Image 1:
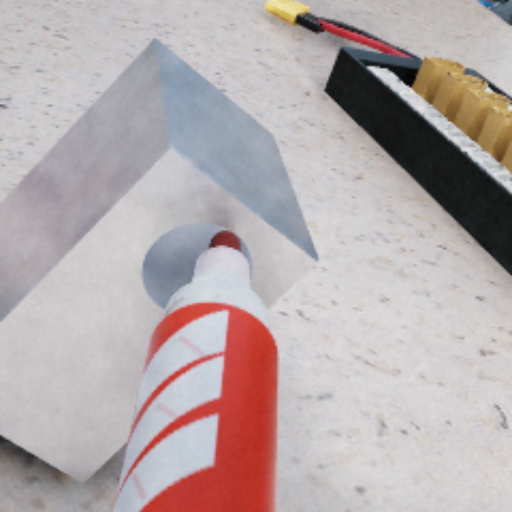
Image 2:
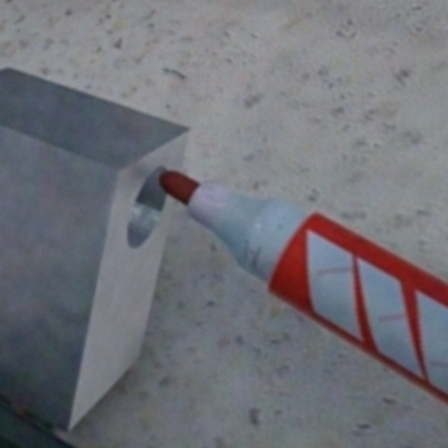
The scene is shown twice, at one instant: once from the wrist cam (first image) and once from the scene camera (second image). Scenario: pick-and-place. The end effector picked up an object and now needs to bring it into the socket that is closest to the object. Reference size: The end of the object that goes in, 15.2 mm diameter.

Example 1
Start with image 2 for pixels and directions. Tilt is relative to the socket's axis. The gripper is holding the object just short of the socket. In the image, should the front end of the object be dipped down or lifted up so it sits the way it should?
down
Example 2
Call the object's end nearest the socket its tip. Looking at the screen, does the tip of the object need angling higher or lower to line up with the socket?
Lower
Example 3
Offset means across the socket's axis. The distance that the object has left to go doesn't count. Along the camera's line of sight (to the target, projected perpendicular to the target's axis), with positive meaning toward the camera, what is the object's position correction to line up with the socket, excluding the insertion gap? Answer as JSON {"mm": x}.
{"mm": -5}
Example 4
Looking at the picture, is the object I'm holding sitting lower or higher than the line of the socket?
higher
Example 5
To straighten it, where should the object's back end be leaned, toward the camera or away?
It should be leaned away from the camera.
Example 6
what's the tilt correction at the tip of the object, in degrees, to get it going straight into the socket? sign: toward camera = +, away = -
+4°
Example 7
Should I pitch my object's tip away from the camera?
No.
